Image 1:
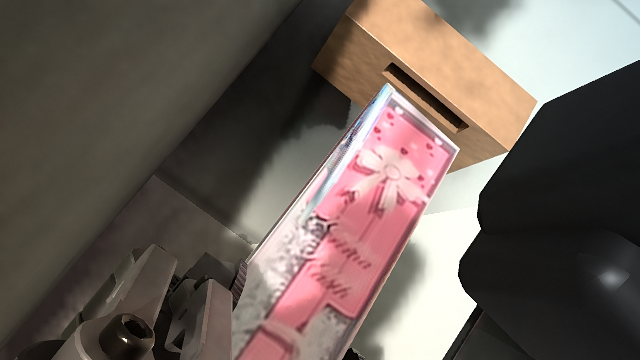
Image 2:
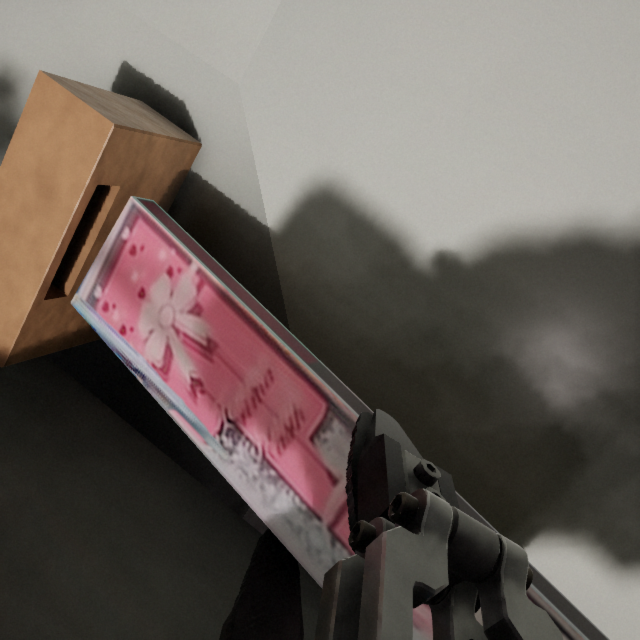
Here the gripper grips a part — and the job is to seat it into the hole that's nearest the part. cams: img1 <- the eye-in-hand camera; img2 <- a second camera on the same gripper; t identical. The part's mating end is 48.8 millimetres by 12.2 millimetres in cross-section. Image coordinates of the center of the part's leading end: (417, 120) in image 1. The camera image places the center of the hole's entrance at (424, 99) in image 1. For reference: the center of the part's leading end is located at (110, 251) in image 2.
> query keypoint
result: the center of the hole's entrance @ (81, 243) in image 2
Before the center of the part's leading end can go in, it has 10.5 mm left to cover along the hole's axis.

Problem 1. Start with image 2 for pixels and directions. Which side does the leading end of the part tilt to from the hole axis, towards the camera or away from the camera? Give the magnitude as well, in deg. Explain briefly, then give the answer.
If it were straight, the part would be seen about 61° from end-on
It's seen about 54° from end-on
Its tail end leans 61 - 54 = 7° towards the camera, so its leading end points away from the camera
Final answer: 7° away
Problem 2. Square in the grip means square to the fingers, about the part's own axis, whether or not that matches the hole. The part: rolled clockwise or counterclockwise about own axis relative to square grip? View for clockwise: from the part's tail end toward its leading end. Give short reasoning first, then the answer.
Across its leading end, its midline runs from (81, 302) to (142, 197)
Square in the fingers, that would run from (83, 302) to (140, 196)
So it's rolled about 2° clockwise
Final answer: clockwise
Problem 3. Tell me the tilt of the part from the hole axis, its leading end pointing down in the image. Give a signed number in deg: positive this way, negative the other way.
-7
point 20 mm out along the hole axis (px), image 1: (405, 128)
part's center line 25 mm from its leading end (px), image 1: (395, 154)
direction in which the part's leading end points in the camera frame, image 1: [0.53, -0.69, 0.49]
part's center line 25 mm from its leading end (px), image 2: (152, 294)
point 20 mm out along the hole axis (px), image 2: (121, 274)
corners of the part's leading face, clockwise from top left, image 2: (130, 194), (153, 199), (93, 302), (69, 302)
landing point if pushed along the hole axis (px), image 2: (90, 235)
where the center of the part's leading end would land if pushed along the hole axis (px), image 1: (427, 105)
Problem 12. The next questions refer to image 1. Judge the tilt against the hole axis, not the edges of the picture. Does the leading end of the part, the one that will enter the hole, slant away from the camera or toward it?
away
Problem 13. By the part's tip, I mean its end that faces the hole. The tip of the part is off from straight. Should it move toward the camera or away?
toward
